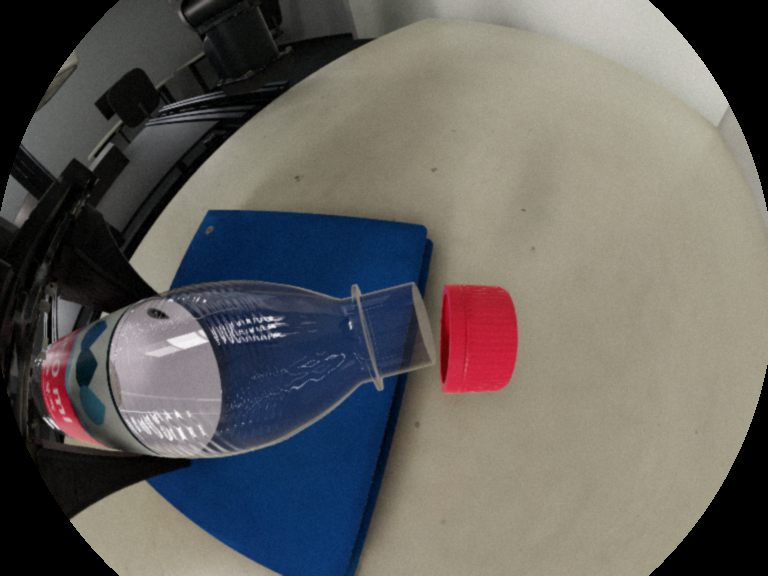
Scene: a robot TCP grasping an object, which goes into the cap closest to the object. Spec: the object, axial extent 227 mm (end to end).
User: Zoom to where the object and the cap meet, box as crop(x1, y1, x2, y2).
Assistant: crop(190, 90, 580, 480)
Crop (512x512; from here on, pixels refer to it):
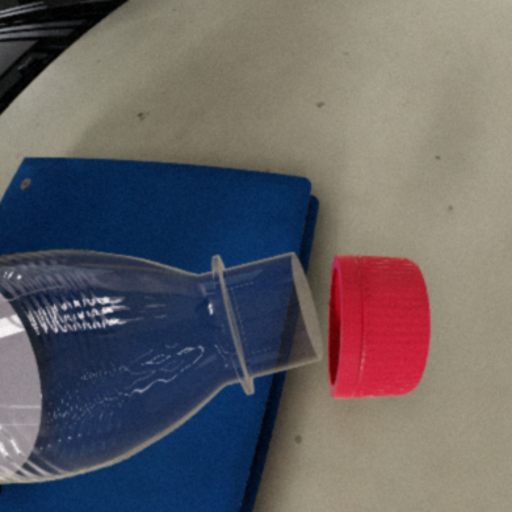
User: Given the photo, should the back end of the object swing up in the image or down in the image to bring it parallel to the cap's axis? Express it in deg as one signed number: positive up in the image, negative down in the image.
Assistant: 16.1
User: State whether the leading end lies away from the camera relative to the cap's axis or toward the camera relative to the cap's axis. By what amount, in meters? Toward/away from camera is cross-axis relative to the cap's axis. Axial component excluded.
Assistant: Can't tell exactly from this view: probably between 0.0040 m toward and 0.0090 m away. I'd look again from closer, or from another side.
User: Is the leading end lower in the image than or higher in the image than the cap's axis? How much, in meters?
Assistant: 0.0044 m higher
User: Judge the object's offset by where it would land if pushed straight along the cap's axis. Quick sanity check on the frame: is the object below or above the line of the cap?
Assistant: Above
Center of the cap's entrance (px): (334, 326)
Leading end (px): (306, 306)
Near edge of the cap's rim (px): (340, 328)
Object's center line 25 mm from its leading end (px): (199, 333)
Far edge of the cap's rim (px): (329, 325)
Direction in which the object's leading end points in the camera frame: [0.97, -0.25, 0.02]
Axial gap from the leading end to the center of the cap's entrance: 0.0062 m
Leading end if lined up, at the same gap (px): (305, 326)
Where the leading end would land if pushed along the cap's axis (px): (333, 306)
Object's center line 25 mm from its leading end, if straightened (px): (198, 302)
